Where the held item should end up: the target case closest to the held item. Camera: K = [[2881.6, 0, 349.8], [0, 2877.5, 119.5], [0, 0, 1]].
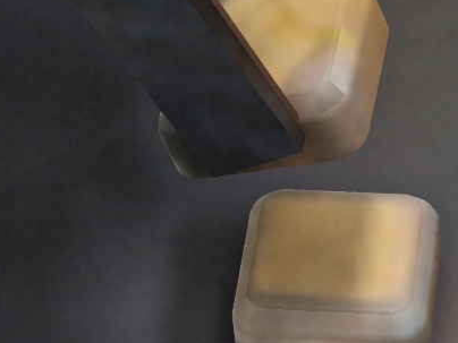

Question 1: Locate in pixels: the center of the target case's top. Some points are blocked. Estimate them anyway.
[335, 249]
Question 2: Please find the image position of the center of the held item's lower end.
[285, 100]
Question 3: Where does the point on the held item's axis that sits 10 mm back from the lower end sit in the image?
[265, 57]
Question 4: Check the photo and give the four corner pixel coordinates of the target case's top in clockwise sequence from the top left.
[260, 184], [429, 191], [413, 317], [237, 309]
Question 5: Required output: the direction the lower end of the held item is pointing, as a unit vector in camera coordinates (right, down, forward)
[0.32, 0.70, 0.63]
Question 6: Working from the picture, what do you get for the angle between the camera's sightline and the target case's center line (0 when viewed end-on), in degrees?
44
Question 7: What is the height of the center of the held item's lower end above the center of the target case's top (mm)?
35.0
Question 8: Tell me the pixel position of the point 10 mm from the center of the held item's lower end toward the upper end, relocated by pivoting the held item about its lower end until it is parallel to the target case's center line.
[281, 56]
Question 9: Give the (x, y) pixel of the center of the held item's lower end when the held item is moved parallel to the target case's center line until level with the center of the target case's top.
[299, 246]
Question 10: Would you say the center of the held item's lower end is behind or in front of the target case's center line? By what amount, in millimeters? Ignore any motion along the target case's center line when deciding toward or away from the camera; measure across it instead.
1.5 mm behind
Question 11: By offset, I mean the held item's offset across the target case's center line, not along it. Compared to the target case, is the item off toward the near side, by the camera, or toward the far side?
Toward the far side, 1.5 mm.
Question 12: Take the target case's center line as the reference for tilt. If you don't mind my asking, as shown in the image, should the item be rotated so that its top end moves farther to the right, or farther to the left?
Its top end should move 16° farther to the right.
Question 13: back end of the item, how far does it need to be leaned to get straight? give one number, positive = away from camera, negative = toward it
-3°
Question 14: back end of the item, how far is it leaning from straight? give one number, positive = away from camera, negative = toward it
+3°
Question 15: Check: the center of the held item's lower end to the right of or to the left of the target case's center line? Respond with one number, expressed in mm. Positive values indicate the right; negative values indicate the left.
-6.2
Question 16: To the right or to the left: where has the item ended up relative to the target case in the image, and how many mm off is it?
To the left, 6.2 mm
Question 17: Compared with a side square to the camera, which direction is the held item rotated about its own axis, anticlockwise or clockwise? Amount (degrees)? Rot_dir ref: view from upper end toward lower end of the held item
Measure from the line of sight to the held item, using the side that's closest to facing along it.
26 degrees clockwise
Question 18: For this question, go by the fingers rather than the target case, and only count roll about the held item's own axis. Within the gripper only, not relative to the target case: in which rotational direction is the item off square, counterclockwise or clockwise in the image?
Clockwise
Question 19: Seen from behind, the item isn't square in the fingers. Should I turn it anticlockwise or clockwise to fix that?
anticlockwise
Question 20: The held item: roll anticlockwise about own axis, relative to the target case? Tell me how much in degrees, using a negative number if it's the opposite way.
-2
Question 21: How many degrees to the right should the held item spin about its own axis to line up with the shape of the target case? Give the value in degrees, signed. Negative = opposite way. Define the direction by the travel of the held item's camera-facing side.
2
